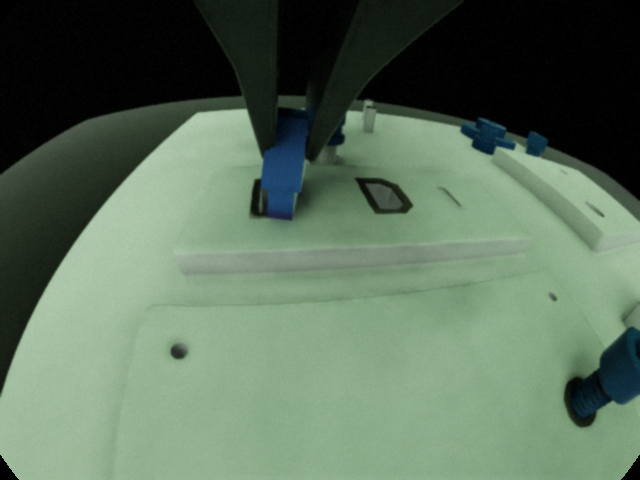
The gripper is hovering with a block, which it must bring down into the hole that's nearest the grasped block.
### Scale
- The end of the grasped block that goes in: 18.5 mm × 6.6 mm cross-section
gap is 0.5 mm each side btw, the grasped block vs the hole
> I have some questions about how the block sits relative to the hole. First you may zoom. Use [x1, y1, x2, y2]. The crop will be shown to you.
[160, 100, 360, 300]
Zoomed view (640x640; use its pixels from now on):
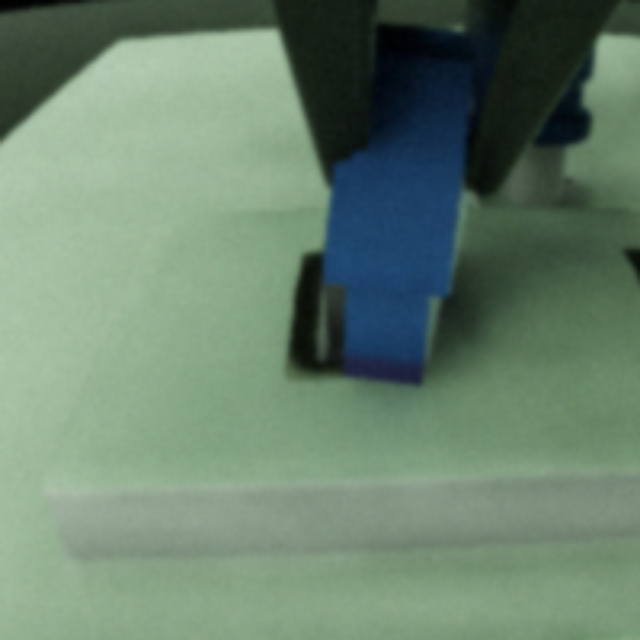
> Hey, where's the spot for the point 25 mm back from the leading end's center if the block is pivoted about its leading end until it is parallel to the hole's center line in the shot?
[404, 49]
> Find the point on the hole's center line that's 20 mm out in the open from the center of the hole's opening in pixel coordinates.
[354, 103]
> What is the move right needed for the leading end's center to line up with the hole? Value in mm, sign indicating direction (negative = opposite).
-4.0
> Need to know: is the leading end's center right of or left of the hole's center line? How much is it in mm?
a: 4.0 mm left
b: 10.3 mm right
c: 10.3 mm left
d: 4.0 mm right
d
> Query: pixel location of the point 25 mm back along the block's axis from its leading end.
[421, 52]
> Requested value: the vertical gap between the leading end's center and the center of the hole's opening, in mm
0.9 mm
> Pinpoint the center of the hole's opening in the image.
[357, 304]
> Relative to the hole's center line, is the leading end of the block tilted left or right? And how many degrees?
Left, 3°
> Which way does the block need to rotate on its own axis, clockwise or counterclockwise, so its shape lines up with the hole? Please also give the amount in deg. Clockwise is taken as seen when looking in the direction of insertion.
Counterclockwise, 11°
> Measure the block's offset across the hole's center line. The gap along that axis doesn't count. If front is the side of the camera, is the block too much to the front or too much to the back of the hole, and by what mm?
Too much to the front, 4.8 mm.
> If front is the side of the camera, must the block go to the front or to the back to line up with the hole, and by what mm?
To the back, 4.8 mm.
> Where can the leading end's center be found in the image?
[399, 321]
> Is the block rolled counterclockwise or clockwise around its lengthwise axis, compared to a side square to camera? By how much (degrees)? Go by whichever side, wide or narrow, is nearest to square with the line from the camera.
Clockwise, 7°
